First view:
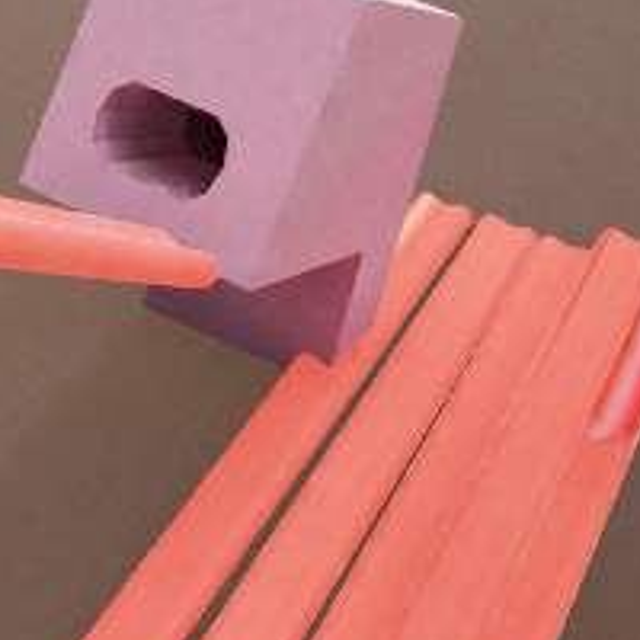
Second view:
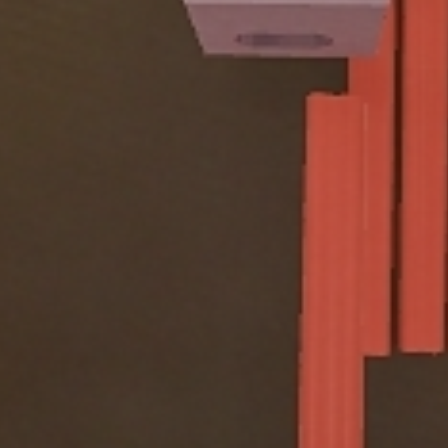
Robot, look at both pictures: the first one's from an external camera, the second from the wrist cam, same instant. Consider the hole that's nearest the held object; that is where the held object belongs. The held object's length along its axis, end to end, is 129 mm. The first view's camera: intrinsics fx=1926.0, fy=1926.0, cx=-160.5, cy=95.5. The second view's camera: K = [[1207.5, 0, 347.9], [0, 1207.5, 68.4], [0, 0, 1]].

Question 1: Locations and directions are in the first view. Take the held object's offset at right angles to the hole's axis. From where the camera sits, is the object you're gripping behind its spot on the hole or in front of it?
In front

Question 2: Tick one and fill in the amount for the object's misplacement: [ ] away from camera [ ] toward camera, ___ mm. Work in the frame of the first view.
Toward camera, 1.4 mm

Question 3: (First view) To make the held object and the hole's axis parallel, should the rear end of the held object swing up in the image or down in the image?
down

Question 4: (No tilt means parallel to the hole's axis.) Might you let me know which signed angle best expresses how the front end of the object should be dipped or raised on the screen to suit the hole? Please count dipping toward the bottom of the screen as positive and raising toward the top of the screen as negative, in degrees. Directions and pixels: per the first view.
-6°

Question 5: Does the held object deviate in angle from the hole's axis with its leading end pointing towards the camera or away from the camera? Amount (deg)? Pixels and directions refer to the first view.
3 deg away

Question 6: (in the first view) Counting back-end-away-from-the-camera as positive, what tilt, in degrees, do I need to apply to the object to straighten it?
3 degrees
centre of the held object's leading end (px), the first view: (177, 258)
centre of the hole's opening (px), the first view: (158, 140)
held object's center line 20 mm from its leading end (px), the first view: (99, 246)
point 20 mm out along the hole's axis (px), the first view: (69, 147)
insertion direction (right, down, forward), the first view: [0.45, 0.00, 0.89]
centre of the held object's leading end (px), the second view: (336, 97)
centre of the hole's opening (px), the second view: (283, 40)
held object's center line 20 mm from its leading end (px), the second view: (333, 272)
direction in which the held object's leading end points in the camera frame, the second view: [0.01, -0.95, 0.33]
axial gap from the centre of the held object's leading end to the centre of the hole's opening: 5.0 mm
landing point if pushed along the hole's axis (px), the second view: (337, 54)
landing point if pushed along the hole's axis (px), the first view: (196, 253)

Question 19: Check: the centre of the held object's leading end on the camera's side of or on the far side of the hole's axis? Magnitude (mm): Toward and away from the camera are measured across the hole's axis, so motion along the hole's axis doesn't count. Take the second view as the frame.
6.7 mm to the far side

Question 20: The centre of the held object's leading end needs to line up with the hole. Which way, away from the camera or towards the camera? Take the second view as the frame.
towards
